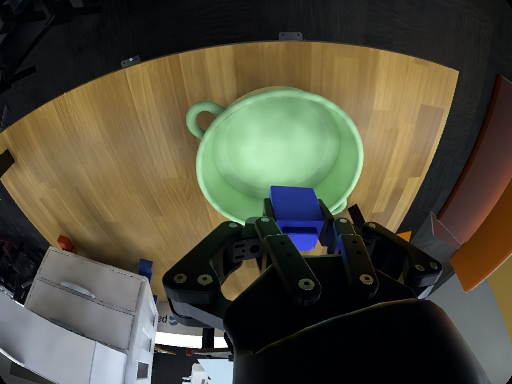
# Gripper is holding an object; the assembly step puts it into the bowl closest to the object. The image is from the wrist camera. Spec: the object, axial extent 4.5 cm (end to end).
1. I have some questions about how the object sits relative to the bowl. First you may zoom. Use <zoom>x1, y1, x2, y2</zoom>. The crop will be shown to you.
<zoom>140, 60, 430, 350</zoom>
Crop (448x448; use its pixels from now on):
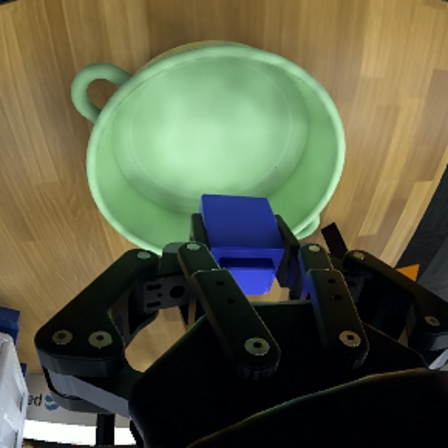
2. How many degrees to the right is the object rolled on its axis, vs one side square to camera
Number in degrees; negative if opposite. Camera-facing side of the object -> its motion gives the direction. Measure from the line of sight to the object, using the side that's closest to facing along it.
21
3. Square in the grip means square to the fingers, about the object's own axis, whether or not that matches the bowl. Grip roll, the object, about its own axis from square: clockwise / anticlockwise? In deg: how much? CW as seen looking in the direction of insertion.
3° clockwise
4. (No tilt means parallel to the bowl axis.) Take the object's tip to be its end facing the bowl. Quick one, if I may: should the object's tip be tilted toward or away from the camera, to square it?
Toward
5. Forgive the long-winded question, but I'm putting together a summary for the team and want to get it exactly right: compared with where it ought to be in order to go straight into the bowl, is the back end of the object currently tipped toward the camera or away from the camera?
Toward
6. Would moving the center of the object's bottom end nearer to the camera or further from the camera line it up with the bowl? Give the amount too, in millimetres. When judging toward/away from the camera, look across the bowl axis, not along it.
7.5 mm nearer
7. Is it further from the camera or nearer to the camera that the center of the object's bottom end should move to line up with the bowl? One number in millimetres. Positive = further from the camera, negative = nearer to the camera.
-7.5
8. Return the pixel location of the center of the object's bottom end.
(229, 218)
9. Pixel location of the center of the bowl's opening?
(221, 180)
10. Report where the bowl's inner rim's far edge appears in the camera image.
(236, 256)
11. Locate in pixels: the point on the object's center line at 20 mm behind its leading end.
(235, 243)
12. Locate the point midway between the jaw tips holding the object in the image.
(234, 230)
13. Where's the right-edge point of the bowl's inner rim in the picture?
(338, 155)
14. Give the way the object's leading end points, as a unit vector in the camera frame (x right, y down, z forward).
[-0.03, -0.60, 0.80]
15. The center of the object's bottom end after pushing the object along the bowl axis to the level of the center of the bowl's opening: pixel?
(223, 189)
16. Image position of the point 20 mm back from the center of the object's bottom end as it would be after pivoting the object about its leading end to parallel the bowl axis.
(235, 246)
